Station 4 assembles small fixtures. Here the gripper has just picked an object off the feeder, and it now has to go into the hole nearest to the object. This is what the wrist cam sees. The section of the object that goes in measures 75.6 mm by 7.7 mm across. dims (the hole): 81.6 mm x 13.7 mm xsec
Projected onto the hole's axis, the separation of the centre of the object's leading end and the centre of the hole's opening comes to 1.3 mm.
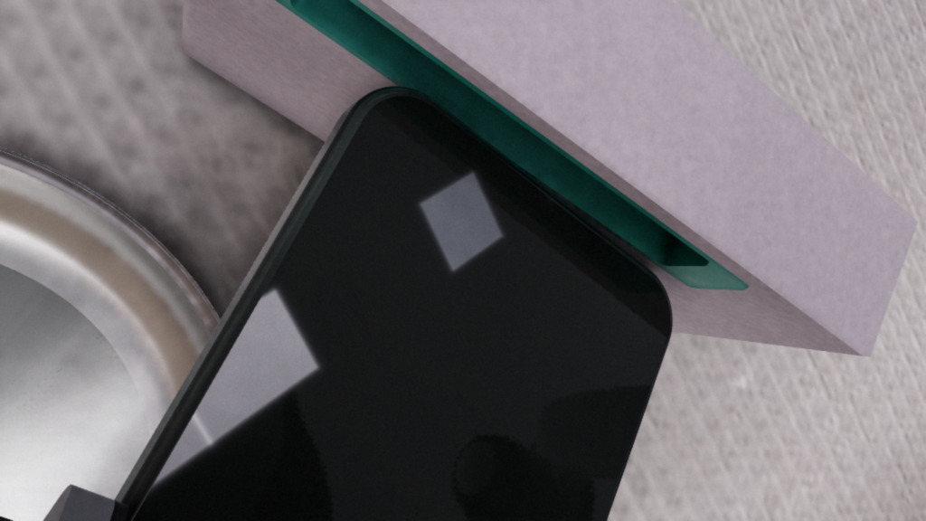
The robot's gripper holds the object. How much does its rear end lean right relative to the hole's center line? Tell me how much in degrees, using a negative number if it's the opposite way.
1
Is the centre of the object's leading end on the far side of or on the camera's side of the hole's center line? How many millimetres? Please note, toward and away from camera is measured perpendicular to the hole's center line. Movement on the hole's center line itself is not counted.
Far side, 12 mm
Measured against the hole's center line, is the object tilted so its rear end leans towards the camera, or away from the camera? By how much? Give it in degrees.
Towards, 6°
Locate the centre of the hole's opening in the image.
(517, 144)
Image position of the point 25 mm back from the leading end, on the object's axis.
(489, 317)
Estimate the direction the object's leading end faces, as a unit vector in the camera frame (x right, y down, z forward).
[0.41, -0.86, 0.30]
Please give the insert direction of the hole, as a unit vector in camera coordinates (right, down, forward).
[0.44, -0.87, 0.20]
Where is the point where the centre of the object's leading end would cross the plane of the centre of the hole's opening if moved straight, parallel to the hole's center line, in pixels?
(547, 189)
